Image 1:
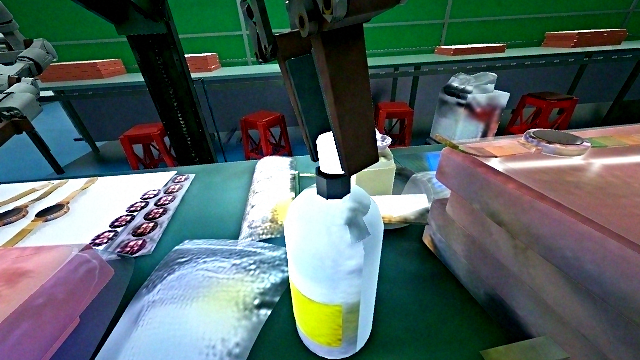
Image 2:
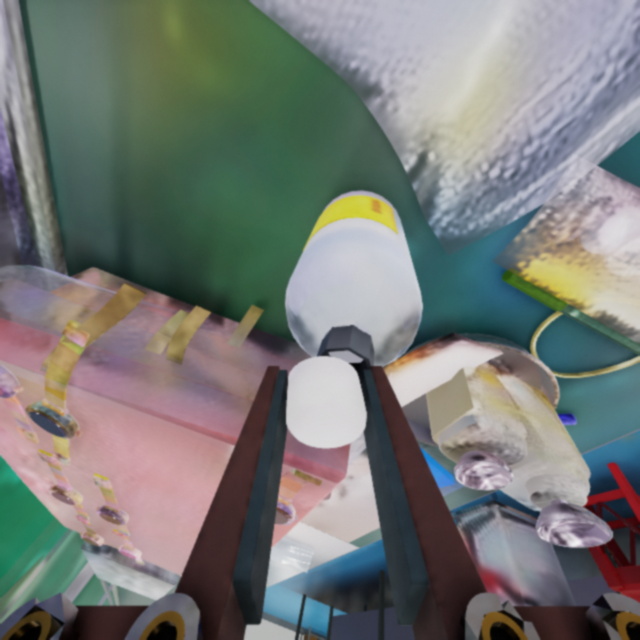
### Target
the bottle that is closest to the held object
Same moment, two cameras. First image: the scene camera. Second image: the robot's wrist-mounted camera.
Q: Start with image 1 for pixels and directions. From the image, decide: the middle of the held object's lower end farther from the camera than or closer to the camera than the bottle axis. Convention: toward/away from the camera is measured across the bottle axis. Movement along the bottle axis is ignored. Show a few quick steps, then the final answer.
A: Image 1: leading end at [343, 165], bottle at [332, 170]
Image 2: leading end at [323, 383], bottle at [343, 369]
Let g be the gap along the axis, d the offset away from image 1's camera, and s the offset to the right in image 1
s ≈ 6.4 mm
In image 1 it looks 2.9 mm out along the axis: 0.87 g + 0.49 d - 0.01 s = 2.9
In image 2 it looks -6.6 mm across the axis (right is positive): 0.88 d - 0.48 s = -6.6
Solving: g = 5.7 mm, d = -4.0 mm
=> Closer
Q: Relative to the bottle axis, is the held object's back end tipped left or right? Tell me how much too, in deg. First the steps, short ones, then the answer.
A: Leading end at [343, 165]
10 mm back along its center line: [341, 149]
If it were straight, that would be at [343, 149]
The difference has a component of 2.1 px left
At about 1.73 px/mm, that's 2.1 / 1.73 = 1.2 mm
Its back end leans asin(1.2 / 10) = 7° that way, so its leading end points right
=> Left, 7°
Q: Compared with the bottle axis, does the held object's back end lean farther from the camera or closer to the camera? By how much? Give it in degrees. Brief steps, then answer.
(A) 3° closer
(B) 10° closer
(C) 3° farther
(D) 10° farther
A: If it were straight, the held object would be seen about 62° from end-on
It's seen about 72° from end-on
Its back end leans 72 - 62 = 10° farther from the camera, so its leading end points closer to the camera
=> D
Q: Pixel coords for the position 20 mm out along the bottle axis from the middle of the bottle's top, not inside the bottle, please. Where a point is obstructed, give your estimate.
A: [332, 140]
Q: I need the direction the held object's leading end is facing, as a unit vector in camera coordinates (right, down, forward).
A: [0.16, 0.92, 0.36]
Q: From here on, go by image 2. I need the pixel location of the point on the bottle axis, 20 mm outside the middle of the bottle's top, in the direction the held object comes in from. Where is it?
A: [335, 411]
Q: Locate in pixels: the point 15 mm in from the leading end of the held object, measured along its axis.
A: [324, 415]
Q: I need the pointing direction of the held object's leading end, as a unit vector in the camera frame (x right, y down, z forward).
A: [-0.01, -0.56, 0.83]
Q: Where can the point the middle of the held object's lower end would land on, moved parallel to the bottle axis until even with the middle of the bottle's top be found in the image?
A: [325, 372]
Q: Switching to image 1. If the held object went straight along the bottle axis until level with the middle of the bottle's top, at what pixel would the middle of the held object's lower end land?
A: [343, 173]
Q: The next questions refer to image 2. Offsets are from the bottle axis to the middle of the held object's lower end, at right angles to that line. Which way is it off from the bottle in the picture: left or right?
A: Left
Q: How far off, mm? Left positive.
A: 6.5 mm
